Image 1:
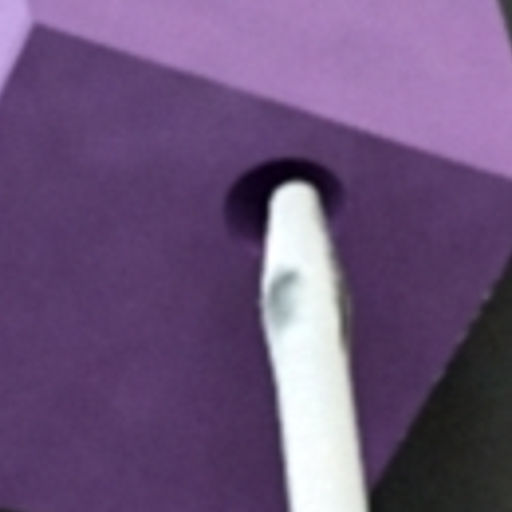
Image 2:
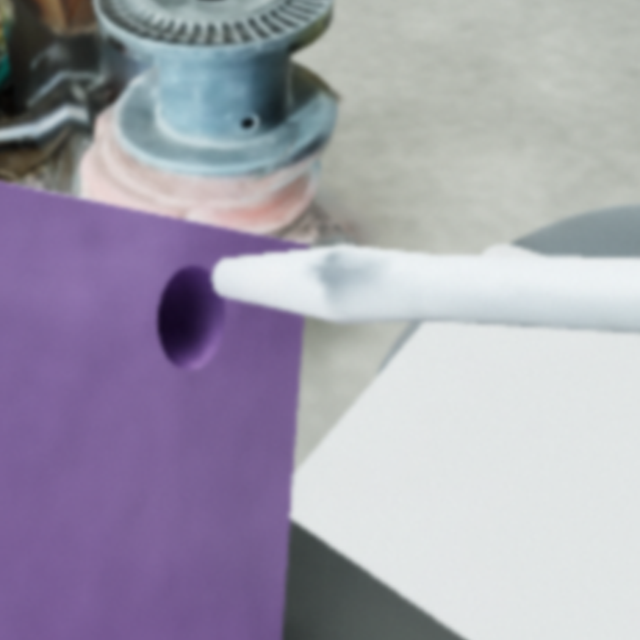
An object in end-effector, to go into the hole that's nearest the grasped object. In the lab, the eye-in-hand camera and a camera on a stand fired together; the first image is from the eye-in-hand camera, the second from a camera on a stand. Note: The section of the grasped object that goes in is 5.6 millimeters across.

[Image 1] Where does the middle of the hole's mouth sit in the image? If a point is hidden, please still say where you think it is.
(285, 209)

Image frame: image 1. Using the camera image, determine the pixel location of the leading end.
(295, 202)

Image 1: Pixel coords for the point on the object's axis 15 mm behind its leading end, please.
(311, 336)

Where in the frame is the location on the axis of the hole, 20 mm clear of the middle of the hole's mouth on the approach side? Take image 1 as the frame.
(324, 392)

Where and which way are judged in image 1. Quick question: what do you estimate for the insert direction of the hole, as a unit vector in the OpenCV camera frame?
[-0.18, -0.68, 0.71]

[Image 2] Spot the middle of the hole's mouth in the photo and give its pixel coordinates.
(192, 318)

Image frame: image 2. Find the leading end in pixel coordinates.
(225, 278)

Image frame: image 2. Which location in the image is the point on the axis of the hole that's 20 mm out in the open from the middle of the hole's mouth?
(411, 331)

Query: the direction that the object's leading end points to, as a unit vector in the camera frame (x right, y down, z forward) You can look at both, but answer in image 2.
[-0.76, -0.05, 0.65]

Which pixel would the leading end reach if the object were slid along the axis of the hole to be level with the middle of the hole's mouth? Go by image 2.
(185, 276)

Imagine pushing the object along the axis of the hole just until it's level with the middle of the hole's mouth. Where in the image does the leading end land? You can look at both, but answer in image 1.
(288, 166)

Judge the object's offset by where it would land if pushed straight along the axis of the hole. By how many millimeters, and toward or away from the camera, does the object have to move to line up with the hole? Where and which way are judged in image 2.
1 mm away from the camera.

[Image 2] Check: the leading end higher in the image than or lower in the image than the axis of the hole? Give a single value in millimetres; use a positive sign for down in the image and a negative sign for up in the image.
-3

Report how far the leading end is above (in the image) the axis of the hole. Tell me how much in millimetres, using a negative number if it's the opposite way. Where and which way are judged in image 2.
3

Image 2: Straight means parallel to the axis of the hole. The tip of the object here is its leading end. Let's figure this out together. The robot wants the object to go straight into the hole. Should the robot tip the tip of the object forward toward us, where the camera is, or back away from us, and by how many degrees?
Forward toward us, 4 degrees.

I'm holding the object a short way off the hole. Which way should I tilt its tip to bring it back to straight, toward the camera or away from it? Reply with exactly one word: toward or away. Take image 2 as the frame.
toward

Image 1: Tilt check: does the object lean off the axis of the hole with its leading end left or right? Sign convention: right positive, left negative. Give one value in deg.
3
